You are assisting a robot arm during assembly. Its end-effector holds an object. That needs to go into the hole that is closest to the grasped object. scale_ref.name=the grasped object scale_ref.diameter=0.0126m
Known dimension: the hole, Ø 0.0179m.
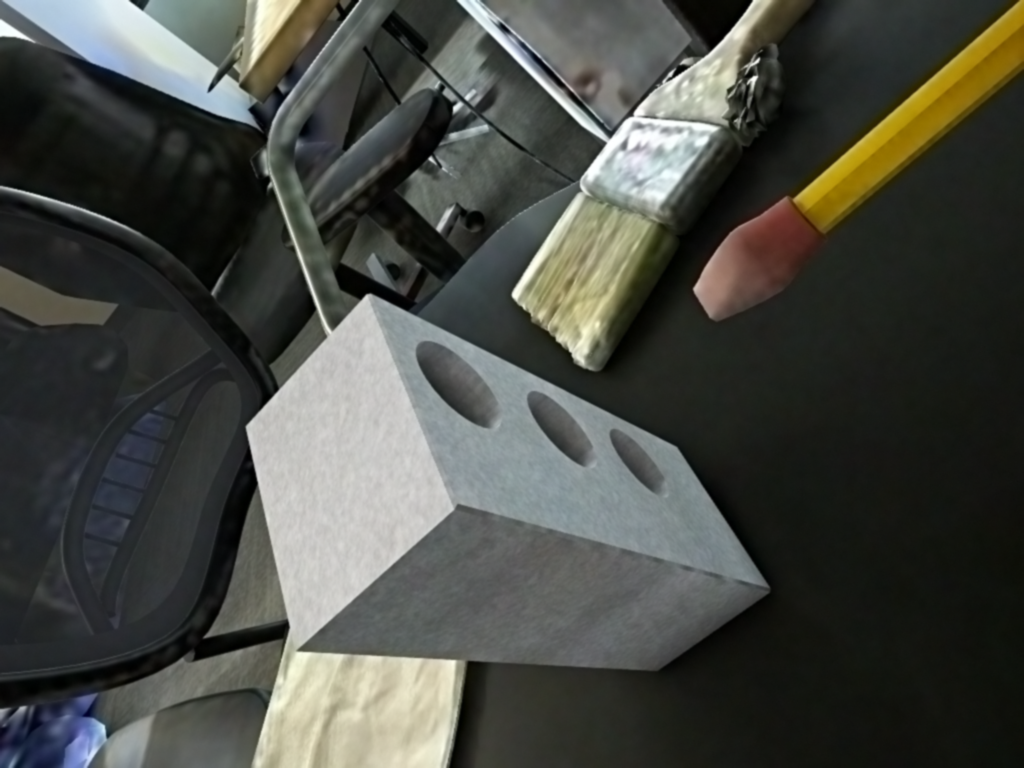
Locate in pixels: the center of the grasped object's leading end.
[703, 306]
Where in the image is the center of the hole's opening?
[562, 428]
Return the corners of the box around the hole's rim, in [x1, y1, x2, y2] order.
[527, 391, 596, 468]
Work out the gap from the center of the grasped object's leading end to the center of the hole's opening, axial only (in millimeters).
32.8
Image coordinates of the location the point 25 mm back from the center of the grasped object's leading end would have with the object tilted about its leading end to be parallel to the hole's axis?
[824, 199]
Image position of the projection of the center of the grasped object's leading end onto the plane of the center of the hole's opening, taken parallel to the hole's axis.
[566, 427]
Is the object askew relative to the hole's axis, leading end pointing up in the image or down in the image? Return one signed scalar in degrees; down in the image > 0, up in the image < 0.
-1
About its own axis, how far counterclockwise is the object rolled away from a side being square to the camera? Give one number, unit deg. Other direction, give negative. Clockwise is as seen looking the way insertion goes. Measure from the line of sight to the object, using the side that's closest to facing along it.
-34
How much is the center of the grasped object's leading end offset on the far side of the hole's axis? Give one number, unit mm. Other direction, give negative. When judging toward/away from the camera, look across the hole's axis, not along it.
2.1
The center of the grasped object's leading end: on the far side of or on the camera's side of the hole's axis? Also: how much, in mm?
2.1 mm to the far side
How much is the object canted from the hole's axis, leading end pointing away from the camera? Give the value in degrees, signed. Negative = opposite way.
9
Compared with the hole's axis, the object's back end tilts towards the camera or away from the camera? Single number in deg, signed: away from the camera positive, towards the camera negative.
-9
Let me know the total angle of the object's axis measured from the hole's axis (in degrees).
9
